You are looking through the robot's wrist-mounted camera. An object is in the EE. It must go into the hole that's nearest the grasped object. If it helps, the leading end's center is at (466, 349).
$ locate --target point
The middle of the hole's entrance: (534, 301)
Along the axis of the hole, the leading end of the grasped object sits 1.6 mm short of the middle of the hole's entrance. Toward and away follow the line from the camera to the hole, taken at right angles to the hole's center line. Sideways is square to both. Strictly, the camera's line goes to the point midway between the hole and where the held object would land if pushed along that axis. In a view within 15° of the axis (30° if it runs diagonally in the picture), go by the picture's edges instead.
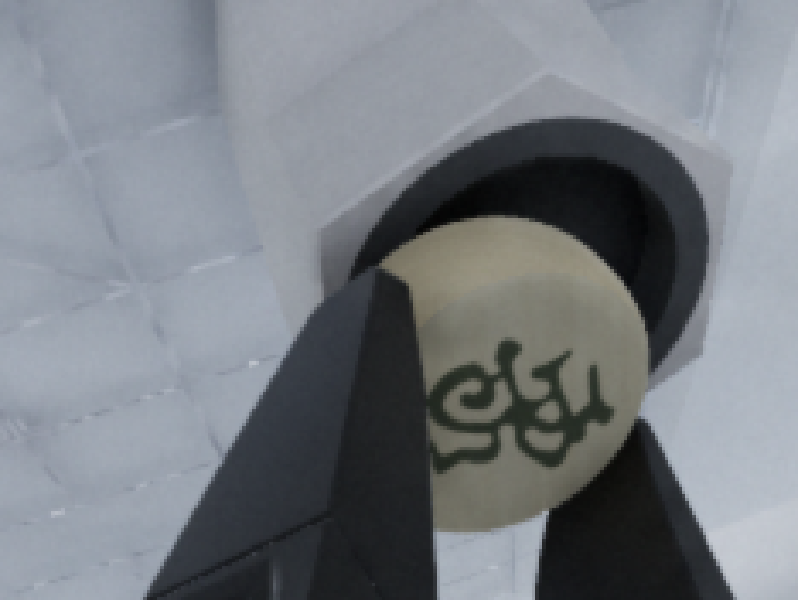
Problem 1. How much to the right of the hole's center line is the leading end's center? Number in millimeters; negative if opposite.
-9.8
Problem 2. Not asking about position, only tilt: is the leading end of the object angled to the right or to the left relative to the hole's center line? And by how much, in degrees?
3.9 degrees left
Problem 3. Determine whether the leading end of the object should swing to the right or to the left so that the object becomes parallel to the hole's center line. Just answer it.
Right
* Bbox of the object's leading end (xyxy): [321, 210, 599, 469]
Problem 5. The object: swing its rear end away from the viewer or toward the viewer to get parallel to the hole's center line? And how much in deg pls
2.3 degrees away
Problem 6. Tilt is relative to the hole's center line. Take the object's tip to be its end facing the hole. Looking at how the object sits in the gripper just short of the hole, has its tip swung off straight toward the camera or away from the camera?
Its tip has swung 2.3° away from the camera.
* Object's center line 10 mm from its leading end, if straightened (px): (497, 401)
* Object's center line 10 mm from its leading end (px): (501, 396)
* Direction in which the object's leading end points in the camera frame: [-0.43, -0.49, 0.76]
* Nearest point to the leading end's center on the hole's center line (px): (540, 308)
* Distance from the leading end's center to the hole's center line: 9.8 mm
